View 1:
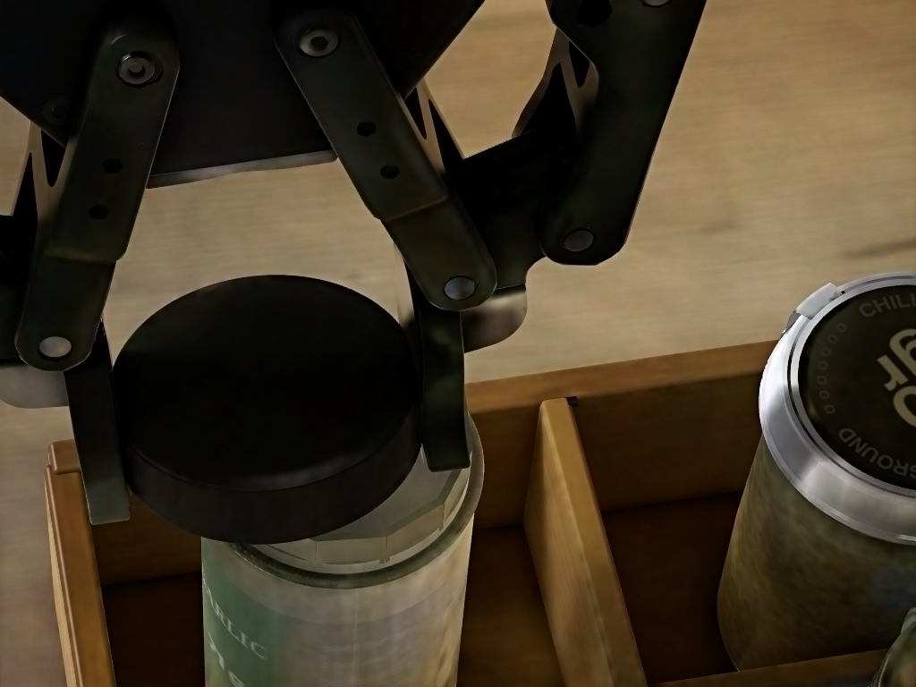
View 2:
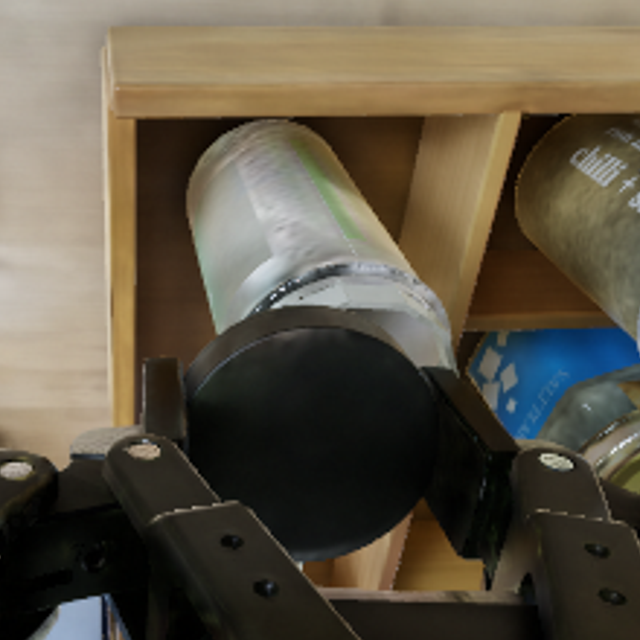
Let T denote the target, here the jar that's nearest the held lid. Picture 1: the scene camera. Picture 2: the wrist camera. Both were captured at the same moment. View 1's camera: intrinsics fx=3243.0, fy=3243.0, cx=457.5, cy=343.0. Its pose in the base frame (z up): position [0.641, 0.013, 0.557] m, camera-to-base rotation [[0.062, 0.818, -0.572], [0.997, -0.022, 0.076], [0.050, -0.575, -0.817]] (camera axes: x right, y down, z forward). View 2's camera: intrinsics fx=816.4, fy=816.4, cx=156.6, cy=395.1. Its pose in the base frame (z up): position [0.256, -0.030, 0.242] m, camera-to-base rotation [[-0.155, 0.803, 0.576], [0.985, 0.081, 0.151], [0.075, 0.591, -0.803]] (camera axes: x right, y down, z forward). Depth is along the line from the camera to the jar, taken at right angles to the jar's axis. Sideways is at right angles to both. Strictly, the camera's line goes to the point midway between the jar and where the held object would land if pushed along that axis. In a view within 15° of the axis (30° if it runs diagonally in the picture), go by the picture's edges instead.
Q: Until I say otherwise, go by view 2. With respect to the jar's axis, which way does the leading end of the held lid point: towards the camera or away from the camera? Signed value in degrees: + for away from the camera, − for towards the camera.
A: 12

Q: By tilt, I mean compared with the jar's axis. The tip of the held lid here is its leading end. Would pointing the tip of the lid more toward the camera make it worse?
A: No

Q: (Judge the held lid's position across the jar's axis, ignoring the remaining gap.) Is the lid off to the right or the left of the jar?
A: It's off to the left.
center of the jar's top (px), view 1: (340,428)
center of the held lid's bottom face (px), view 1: (270,431)
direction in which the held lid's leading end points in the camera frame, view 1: [0.04, 0.72, 0.69]
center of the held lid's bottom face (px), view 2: (296,424)
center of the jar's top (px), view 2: (350,394)
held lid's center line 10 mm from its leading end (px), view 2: (306,448)
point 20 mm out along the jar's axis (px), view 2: (379,458)
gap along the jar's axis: 6.0 mm
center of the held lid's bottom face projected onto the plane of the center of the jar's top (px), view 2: (290,406)
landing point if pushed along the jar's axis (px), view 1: (269,451)

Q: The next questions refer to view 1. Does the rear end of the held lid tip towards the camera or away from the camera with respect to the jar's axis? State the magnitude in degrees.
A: 11 degrees away

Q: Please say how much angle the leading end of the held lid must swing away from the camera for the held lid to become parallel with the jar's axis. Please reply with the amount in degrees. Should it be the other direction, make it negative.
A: 11
